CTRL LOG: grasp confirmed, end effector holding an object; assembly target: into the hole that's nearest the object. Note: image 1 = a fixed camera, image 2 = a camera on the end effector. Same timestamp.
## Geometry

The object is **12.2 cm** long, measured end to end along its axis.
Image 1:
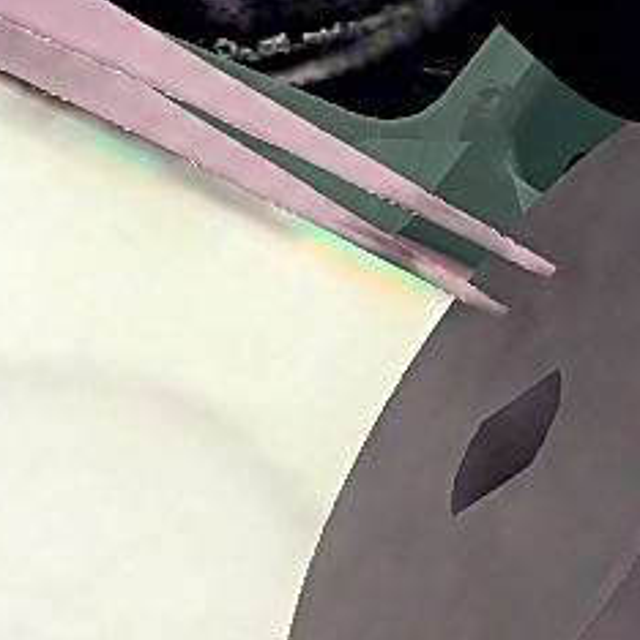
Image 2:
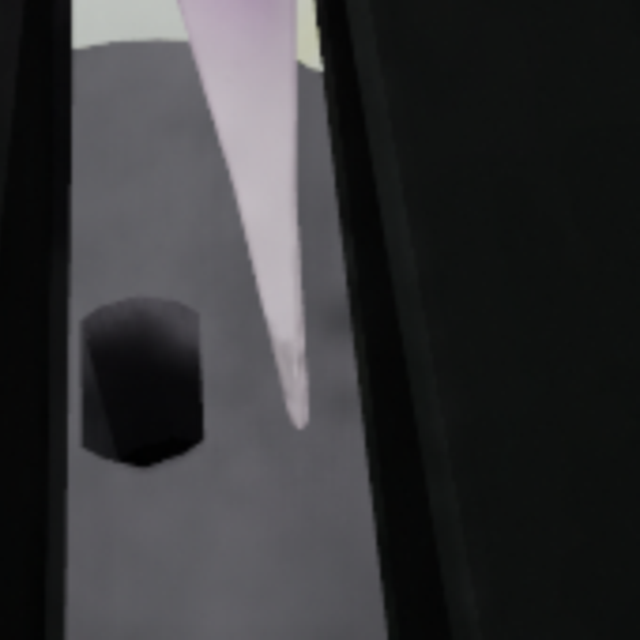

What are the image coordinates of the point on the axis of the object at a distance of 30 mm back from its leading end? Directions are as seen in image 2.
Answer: [248, 53]
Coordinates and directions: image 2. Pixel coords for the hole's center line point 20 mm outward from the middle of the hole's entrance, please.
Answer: [96, 199]
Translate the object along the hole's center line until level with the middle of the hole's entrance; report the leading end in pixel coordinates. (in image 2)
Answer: [299, 394]
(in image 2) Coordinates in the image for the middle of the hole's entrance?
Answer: [141, 379]
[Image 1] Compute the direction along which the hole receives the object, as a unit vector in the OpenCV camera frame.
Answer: [0.85, 0.46, 0.24]
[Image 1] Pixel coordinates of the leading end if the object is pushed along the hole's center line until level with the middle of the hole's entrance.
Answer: [556, 310]
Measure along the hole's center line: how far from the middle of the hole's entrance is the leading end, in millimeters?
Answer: 2.0 mm
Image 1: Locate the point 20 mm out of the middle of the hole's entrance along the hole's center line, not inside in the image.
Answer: [200, 261]
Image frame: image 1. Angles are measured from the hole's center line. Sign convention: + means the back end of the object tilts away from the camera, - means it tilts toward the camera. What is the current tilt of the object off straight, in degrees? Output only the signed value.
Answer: +3
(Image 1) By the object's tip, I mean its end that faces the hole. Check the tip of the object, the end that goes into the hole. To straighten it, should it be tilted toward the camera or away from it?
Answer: Away from it
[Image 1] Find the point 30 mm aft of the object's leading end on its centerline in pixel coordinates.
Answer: [55, 33]
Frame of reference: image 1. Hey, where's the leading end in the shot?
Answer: [527, 293]
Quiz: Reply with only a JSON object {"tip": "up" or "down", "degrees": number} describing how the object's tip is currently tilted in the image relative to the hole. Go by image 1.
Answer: {"tip": "up", "degrees": 2}
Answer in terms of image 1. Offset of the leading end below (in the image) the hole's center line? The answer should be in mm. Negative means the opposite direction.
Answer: -7.6
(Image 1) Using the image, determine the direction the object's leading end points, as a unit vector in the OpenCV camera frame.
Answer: [0.88, 0.44, 0.19]
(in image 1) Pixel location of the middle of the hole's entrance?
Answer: [505, 443]
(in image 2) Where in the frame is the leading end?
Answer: [297, 378]
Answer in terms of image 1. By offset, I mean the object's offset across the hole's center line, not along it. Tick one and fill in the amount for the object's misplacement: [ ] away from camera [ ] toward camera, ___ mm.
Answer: Away from camera, 4.5 mm
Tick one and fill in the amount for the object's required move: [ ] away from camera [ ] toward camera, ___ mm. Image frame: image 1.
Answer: Toward camera, 4.5 mm
